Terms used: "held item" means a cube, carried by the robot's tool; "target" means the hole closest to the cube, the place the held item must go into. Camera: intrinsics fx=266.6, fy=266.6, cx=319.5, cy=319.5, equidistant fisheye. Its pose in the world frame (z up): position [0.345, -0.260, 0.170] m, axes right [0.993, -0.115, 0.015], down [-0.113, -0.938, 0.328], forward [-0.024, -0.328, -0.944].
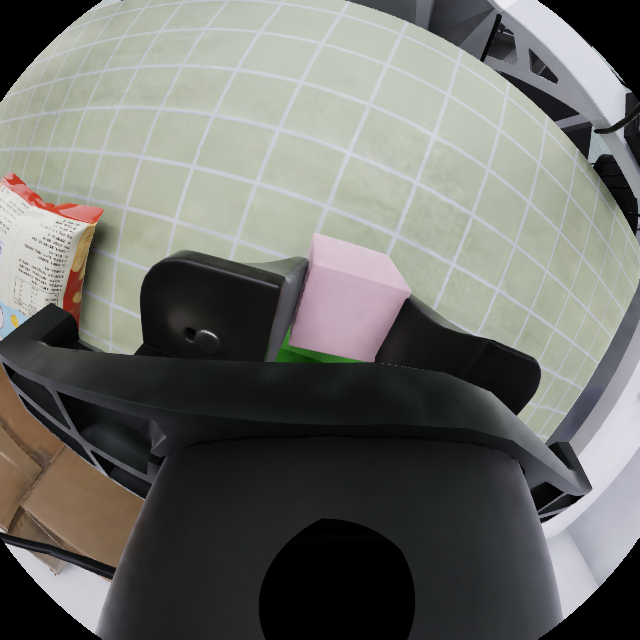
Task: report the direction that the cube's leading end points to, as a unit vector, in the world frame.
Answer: [-0.39, -0.89, -0.25]

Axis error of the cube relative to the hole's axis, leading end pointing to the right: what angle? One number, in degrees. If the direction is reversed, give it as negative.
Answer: 1

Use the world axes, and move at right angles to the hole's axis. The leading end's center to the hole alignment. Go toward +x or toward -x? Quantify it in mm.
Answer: -x, 3.5 mm

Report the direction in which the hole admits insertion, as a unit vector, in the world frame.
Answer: [-0.46, -0.89, 0.00]

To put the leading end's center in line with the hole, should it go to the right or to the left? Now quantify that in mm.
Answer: Left, 3.5 mm

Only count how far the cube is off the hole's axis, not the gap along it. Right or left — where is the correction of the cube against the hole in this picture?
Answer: Left

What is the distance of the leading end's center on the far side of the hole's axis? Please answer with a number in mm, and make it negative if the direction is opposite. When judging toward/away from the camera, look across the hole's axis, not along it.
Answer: 2.7

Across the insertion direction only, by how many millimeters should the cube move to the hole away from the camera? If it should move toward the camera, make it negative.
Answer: -2.7 mm

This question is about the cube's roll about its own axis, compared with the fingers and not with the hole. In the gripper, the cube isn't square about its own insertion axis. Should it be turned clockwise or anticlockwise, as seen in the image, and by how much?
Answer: clockwise, 6°

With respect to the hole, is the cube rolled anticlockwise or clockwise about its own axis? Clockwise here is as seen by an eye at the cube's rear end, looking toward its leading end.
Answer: Anticlockwise

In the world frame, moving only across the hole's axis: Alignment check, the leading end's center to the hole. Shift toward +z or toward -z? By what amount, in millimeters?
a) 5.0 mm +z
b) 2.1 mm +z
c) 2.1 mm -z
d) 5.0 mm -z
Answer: b

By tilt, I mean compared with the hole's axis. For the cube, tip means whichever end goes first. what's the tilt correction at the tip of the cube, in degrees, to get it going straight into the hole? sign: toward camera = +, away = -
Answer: +15°

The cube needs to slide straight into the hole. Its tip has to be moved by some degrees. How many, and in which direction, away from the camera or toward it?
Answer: 15 degrees, toward the camera.

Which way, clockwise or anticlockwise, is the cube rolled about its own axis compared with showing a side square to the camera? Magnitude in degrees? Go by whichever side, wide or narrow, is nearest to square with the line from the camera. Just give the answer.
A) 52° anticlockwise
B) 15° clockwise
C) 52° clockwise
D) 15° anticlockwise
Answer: D
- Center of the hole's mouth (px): (303, 373)
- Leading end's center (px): (330, 329)
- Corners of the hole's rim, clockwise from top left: (271, 344), (336, 366), (342, 407), (258, 381)
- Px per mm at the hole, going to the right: 2.2
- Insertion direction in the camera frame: [-0.36, 0.88, 0.30]
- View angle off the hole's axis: 60°
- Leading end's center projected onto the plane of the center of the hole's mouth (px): (311, 373)
